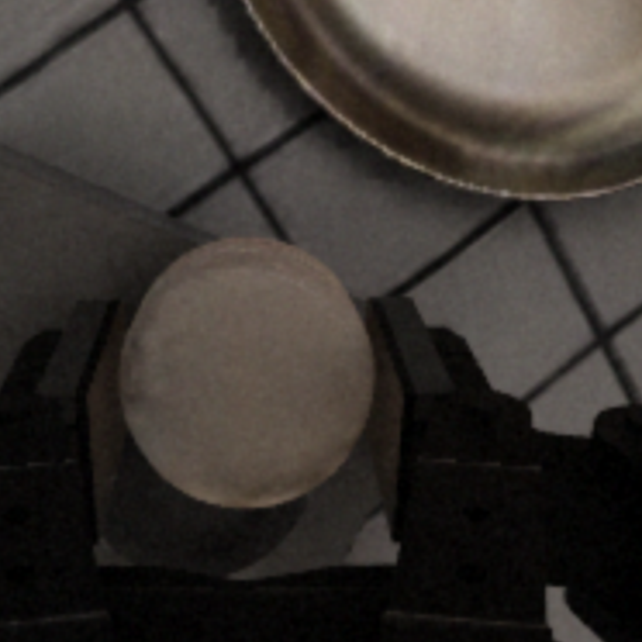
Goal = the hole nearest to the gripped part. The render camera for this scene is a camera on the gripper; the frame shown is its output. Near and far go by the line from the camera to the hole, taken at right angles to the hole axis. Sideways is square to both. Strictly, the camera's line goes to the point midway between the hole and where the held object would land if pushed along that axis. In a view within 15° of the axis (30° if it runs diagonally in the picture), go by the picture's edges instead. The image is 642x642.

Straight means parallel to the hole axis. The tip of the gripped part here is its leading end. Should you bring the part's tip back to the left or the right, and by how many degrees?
The left, 8°
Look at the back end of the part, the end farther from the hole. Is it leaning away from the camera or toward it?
Toward it
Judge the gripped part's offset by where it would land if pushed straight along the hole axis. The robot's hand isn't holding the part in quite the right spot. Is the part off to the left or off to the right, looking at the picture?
It's off to the right.
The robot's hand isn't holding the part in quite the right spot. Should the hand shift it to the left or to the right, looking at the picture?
It should shift it to the left.
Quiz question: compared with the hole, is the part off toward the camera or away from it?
Toward it
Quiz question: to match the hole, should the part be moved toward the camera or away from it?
Away from it
